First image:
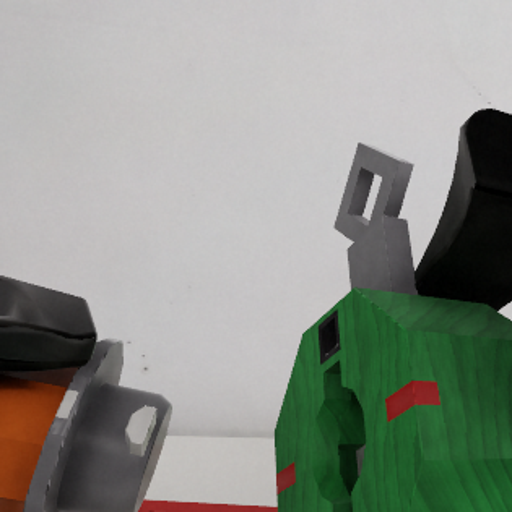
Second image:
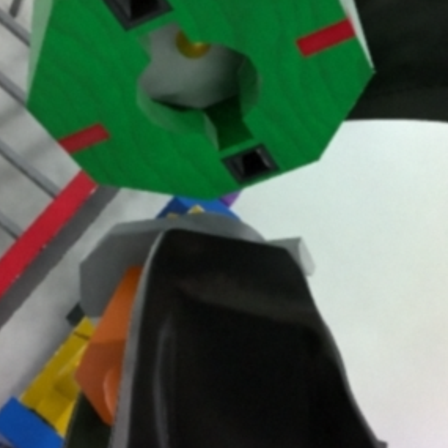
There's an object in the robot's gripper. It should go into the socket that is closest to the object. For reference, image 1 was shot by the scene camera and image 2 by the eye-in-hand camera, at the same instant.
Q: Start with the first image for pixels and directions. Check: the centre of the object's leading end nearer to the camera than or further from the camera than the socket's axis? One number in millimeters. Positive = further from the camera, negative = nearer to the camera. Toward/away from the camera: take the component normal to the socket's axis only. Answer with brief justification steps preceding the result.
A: The first image: leading end at (154, 458), socket at (338, 443)
The second image: leading end at (219, 256), socket at (198, 90)
Let g be the gap along the axis, d the offset away from the first image's camera, and s the offset downward in the first image
s ≈ 2.3 mm
In the first image it looks 35.1 mm out along the axis: 0.89 g + 0.46 d = 35.1
In the second image it looks 0.5 mm across the axis (right is positive): -1.0 d + 0.09 s = 0.5
Solving: g = 39.6 mm, d = -0.3 mm
So: -0.3
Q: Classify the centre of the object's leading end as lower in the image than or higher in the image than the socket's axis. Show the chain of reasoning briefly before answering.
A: Leading end at (154, 458), socket at (338, 443)
Gap along the axis ≈ 39.8 mm
Pushed straight in, it lands at (338, 454)
Its miss has a component of 10.5 px toward the bottom of the picture
Scale that way ≈ 4.62 px/mm
Offset = 10.5 / 4.62 = 2.3 mm
So: Lower
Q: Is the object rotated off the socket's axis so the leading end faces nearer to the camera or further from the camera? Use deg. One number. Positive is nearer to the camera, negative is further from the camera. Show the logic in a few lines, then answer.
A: If it were straight, the object would be seen about 73° from end-on
It's seen about 95° from end-on
Its rear end leans 95 - 73 = 22° further from the camera, so its leading end points nearer to the camera
So: 22
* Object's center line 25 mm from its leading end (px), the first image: (17, 432)
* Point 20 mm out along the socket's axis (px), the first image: (252, 445)
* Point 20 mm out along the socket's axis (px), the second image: (206, 164)
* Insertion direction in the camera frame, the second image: [-0.06, -0.76, 0.65]
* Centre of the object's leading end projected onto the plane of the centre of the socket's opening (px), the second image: (202, 98)
